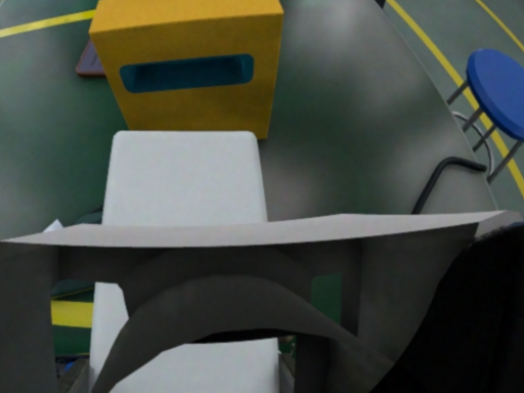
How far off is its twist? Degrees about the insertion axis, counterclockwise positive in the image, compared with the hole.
-7
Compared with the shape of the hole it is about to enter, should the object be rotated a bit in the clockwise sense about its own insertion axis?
No
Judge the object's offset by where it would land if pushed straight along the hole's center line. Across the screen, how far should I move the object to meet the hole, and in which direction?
2.0 mm to the right
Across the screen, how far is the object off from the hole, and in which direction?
2.0 mm to the left
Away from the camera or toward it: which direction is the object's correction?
Away from the camera.
